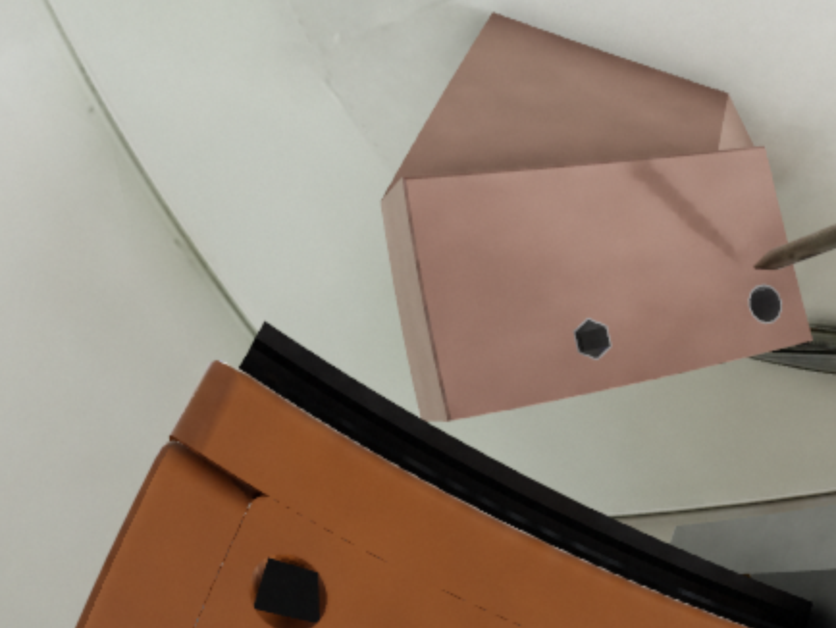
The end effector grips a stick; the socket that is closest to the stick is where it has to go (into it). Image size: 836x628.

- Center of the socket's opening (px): [765, 304]
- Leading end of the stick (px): [755, 266]
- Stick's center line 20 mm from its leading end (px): [801, 249]
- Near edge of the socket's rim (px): [750, 308]
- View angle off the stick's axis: 30°
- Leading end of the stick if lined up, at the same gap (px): [771, 302]
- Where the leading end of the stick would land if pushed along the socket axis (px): [749, 268]
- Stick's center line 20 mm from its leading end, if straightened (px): [806, 251]
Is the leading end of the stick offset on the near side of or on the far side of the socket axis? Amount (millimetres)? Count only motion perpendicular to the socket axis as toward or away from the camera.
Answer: Near side, 1.3 mm
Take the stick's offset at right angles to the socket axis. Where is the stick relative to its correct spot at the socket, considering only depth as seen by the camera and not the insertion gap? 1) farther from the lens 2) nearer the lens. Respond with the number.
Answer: 2
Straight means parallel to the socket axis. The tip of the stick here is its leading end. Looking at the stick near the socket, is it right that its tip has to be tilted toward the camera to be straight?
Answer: Yes
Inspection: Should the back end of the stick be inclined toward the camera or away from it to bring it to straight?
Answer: The back end should be inclined 3° away from the camera.
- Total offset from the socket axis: 8.6 mm
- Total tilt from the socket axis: 3°
